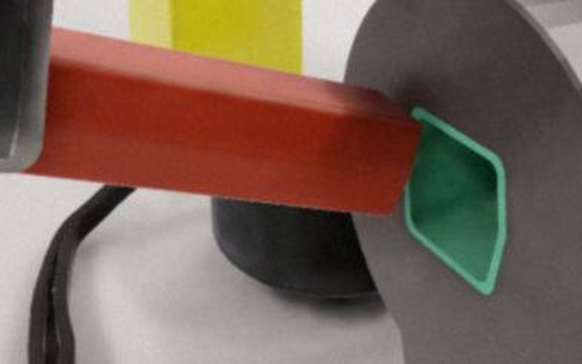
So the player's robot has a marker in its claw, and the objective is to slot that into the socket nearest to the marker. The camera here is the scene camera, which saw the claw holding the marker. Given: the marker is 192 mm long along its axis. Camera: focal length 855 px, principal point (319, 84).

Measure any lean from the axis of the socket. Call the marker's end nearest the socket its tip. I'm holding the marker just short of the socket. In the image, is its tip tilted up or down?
Down
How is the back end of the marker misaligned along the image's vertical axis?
Tilted up
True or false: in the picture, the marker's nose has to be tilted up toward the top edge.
True
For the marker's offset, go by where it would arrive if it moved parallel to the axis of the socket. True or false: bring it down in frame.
True
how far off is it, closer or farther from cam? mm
farther, 8.9 mm
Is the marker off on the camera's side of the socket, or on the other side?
the other side
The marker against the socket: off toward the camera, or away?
away
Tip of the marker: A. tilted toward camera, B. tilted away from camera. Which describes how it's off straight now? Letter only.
B
